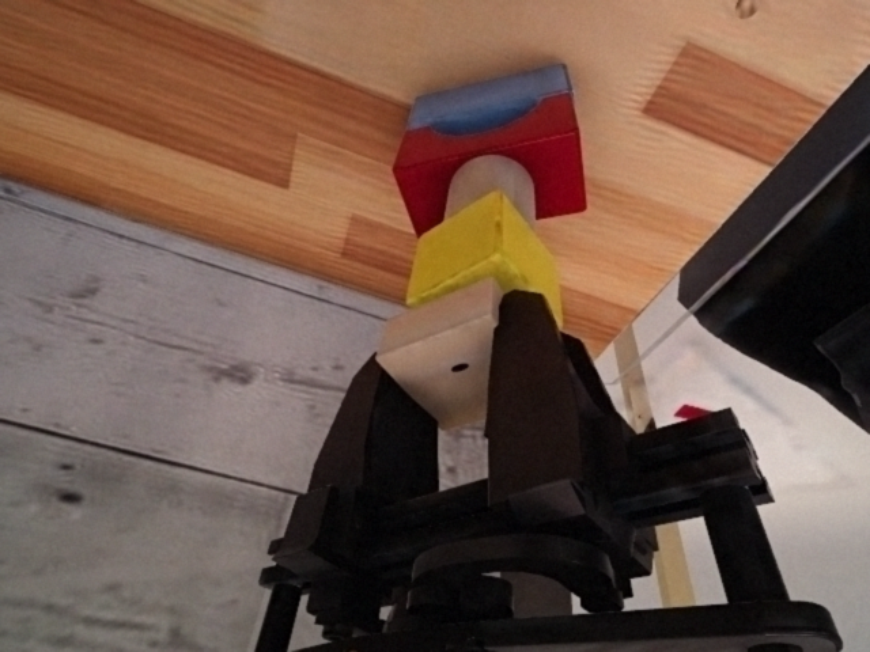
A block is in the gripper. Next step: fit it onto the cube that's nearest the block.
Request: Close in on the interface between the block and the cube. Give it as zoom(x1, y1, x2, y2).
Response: zoom(370, 120, 710, 460)
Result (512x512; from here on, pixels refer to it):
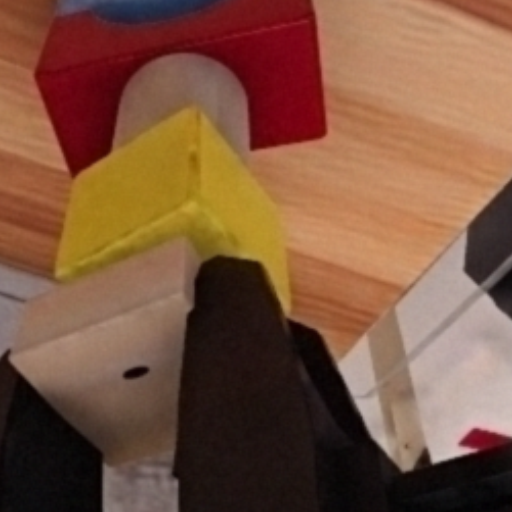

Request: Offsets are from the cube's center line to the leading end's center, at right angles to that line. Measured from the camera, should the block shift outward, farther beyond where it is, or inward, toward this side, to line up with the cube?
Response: Inward

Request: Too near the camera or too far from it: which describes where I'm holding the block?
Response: Too far from it.

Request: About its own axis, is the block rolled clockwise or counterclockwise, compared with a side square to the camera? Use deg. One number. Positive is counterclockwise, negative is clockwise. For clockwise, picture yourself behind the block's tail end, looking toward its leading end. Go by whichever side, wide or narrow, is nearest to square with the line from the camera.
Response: 35

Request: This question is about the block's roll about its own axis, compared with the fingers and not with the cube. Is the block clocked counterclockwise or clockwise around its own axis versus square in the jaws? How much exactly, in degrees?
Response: 6° clockwise

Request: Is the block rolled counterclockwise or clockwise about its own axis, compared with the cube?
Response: Clockwise

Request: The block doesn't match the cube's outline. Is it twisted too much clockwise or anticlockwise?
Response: clockwise

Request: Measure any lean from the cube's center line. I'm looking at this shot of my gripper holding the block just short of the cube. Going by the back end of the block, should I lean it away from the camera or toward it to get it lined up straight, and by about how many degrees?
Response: Away from the camera, 3°

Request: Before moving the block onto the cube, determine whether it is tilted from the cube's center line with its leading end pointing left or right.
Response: Right

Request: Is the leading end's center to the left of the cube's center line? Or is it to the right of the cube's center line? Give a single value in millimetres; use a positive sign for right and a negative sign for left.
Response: -3.5
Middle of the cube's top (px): (171, 298)
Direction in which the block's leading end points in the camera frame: [0.13, -0.67, 0.73]
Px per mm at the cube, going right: 6.1
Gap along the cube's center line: 4.4 mm
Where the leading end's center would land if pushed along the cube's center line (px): (149, 310)
